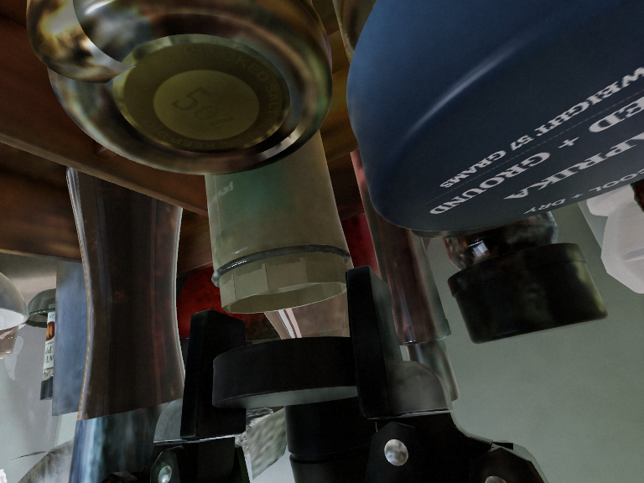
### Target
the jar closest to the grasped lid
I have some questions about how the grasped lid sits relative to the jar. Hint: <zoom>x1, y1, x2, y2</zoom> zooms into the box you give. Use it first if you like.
<zoom>140, 223, 400, 483</zoom>
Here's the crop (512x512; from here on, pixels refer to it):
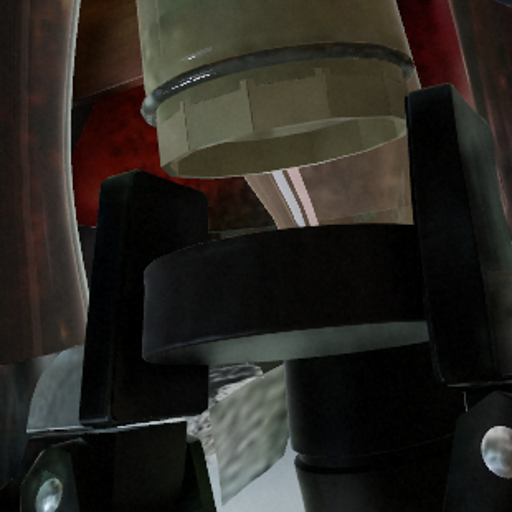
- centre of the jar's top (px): [291, 150]
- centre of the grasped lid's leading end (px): [309, 263]
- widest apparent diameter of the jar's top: 253 px
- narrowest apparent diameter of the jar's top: 44 px
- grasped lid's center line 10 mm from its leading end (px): [313, 331]
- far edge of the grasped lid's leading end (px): [311, 287]
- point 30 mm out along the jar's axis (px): [320, 333]
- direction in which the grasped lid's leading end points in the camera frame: [-0.10, -0.88, 0.47]
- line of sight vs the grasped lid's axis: 80 degrees
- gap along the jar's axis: 1.91 cm
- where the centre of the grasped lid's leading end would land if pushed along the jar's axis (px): [290, 144]
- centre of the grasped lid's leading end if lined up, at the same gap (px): [309, 263]
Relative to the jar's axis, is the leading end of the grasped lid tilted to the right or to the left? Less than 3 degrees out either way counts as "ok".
right
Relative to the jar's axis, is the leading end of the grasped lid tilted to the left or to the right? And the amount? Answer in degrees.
6 degrees right
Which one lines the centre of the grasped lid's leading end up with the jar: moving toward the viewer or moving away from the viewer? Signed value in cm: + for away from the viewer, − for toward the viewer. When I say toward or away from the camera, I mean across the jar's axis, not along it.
0.62
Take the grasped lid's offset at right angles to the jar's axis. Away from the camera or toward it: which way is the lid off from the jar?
toward
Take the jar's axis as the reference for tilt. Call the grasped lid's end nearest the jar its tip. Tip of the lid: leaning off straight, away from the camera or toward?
Away
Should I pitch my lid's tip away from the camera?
No.
